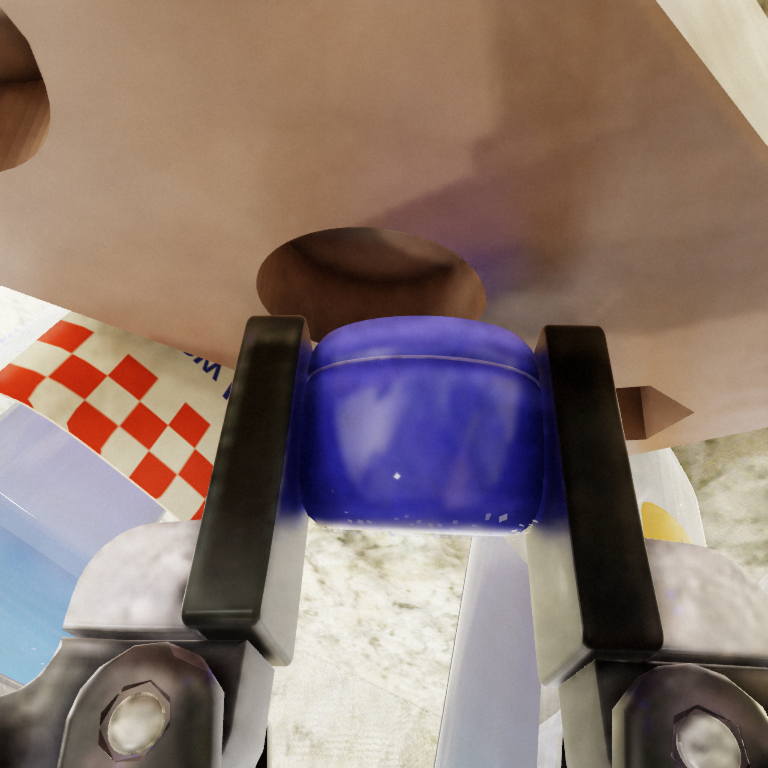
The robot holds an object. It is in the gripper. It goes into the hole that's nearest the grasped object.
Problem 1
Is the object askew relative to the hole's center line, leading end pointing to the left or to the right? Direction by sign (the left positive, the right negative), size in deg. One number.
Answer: +2
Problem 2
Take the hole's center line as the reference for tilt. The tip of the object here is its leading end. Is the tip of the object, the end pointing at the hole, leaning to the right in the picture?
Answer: No
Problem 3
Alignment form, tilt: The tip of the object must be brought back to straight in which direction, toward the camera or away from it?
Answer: The tip must be brought back 10° away from the camera.
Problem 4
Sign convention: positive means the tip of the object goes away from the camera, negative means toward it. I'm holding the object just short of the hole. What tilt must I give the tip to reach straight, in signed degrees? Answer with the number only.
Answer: 10
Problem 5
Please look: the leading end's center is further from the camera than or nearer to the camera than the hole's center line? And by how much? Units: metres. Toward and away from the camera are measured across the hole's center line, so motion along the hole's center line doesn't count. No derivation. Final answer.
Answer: nearer, 0.0020 m
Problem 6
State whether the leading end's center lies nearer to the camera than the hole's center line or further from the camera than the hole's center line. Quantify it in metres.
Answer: nearer, 0.0020 m
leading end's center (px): [422, 351]
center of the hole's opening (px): [371, 301]
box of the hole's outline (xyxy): [256, 227, 486, 353]
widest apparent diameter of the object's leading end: 222 px
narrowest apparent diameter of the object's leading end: 67 px
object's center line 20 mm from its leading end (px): [418, 505]
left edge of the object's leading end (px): [313, 347]
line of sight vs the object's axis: 73°
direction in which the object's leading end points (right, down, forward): [0.04, -0.97, 0.25]
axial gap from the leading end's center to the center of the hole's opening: 0.0085 m
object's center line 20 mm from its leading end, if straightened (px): [415, 501]
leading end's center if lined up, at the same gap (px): [366, 354]
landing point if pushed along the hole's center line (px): [425, 297]
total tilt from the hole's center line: 10°
